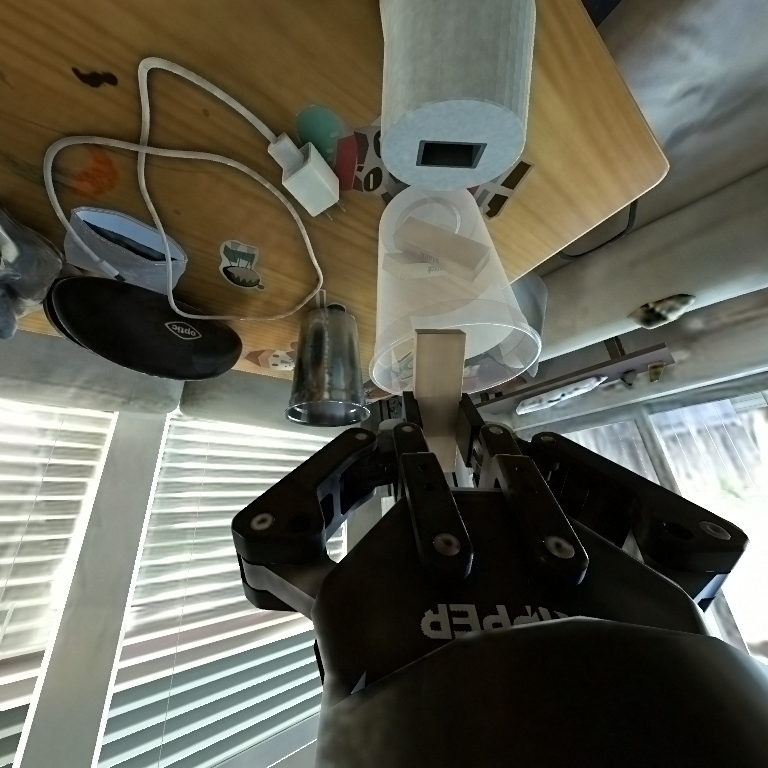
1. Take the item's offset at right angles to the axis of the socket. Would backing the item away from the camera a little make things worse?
Yes
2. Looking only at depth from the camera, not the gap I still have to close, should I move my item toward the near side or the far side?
Toward the near side.
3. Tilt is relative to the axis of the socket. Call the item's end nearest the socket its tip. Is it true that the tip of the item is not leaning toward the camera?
No
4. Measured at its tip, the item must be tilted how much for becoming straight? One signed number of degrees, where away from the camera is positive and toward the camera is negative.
+13°
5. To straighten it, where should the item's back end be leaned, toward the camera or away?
It should be leaned toward the camera.
